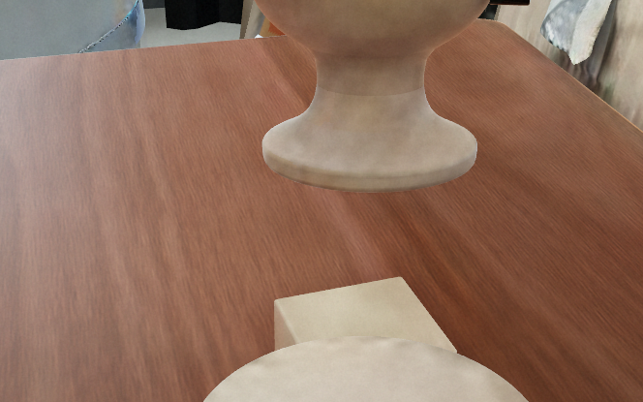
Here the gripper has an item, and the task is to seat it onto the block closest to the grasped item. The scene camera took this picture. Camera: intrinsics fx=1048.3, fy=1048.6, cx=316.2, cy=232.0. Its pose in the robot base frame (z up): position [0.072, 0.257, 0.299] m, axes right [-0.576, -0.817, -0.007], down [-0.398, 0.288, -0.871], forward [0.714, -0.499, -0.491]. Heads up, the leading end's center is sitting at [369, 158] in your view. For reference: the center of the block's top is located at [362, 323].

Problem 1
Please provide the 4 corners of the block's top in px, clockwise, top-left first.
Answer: [272, 298], [402, 274], [460, 350], [316, 380]

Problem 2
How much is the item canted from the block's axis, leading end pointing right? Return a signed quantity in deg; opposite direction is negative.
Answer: 0

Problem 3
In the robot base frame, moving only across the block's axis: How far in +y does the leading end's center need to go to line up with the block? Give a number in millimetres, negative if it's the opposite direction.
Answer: +7.9

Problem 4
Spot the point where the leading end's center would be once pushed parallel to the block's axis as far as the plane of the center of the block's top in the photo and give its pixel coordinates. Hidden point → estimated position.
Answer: [366, 291]

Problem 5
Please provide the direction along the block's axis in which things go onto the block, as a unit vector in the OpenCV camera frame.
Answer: [0.01, 0.87, 0.49]

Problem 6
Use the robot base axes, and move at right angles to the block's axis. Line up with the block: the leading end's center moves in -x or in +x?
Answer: -x

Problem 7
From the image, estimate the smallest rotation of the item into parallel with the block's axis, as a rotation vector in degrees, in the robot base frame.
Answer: [-4, -6, 0]

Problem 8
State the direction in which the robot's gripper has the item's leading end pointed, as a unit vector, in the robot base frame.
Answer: [-0.10, 0.07, -0.99]

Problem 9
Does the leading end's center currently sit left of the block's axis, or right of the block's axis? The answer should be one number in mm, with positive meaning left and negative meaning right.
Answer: -0.6

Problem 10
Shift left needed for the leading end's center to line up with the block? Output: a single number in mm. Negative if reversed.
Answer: +0.6

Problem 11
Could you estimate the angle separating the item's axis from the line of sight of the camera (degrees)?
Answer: 72 degrees

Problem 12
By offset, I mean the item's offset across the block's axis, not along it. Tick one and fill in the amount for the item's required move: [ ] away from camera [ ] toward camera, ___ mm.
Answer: Toward camera, 11.9 mm

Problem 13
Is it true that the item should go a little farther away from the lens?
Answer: No

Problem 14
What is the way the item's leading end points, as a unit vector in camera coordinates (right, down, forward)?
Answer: [0.01, 0.93, 0.38]

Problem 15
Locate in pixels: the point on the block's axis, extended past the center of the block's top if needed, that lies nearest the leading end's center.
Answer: [365, 186]

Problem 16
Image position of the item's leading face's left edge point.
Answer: [263, 157]

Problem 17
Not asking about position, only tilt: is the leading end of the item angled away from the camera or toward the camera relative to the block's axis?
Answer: toward

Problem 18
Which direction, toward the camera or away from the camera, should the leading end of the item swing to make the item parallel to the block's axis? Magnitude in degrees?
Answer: away, 7 degrees
